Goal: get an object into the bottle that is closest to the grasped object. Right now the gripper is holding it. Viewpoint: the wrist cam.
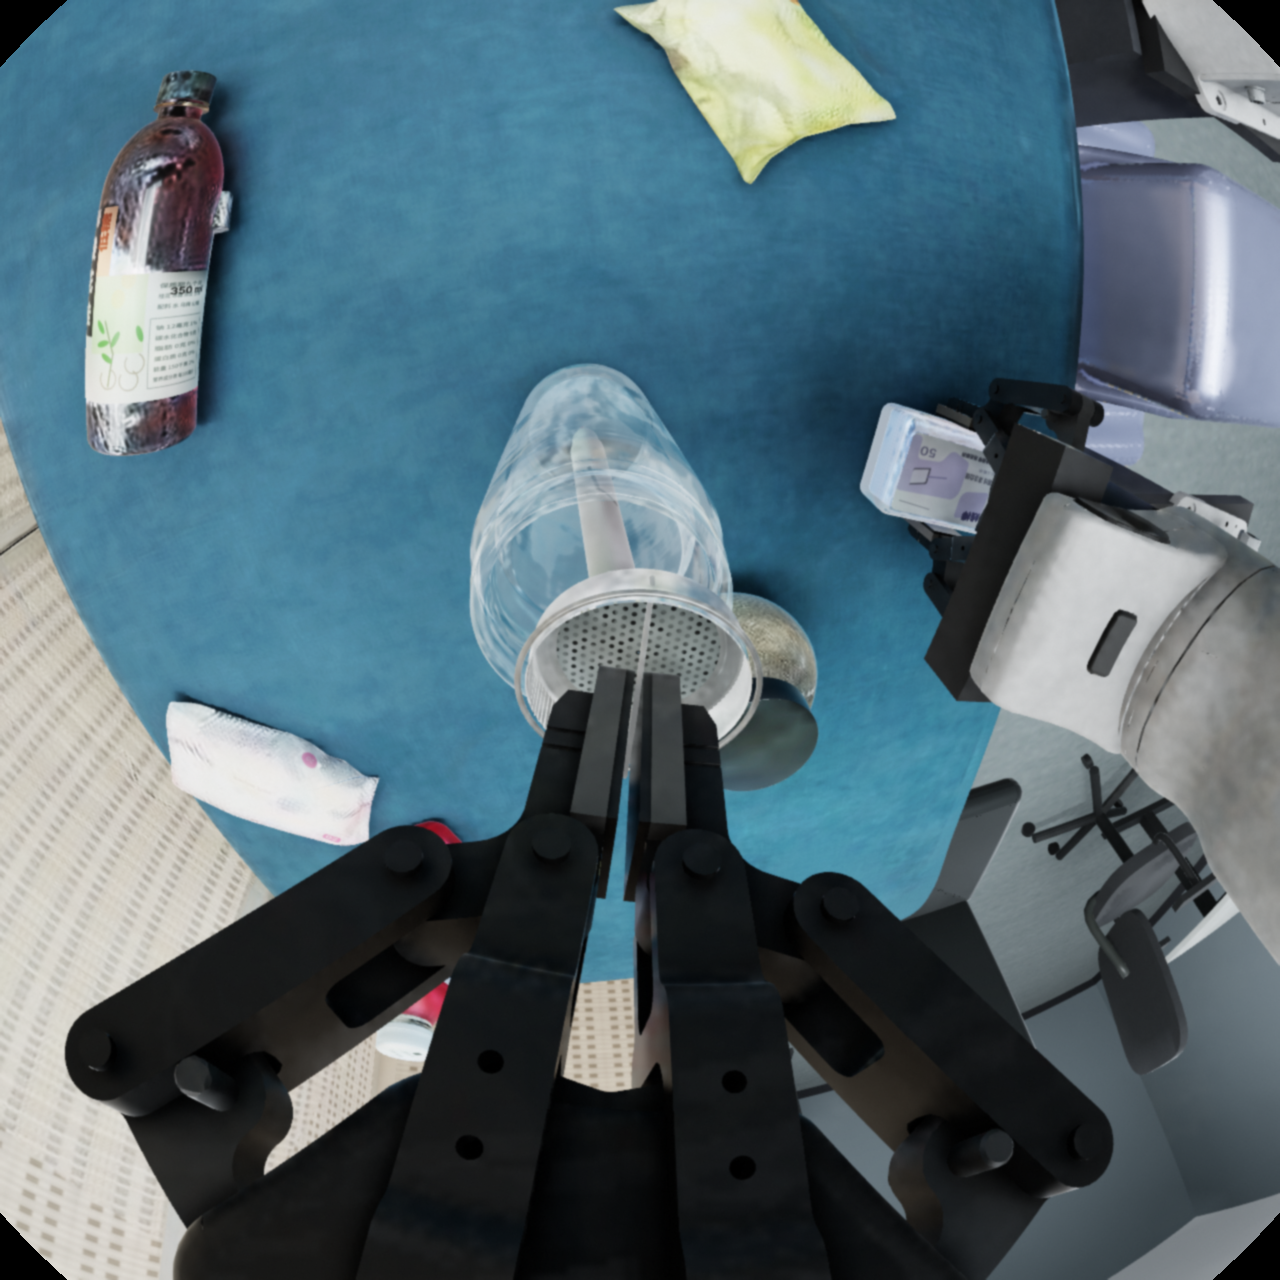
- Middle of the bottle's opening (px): (603, 615)
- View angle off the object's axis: 40°
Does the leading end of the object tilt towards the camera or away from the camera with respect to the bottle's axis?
Towards
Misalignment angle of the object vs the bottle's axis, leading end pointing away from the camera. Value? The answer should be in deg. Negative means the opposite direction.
-5
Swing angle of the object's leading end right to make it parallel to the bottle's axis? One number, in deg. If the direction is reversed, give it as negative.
-6
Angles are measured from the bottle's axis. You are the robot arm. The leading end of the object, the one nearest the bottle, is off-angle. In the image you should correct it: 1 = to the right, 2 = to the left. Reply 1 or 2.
2
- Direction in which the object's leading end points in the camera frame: [-0.01, -0.63, 0.77]
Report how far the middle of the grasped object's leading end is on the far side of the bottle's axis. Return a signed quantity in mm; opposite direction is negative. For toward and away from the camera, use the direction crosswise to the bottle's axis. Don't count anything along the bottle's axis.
7.3
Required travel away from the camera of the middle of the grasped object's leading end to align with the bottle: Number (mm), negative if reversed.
-7.3
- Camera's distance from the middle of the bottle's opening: 13.1 cm
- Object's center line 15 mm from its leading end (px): (638, 699)
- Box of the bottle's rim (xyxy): [481, 501, 722, 707]
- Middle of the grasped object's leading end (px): (638, 651)
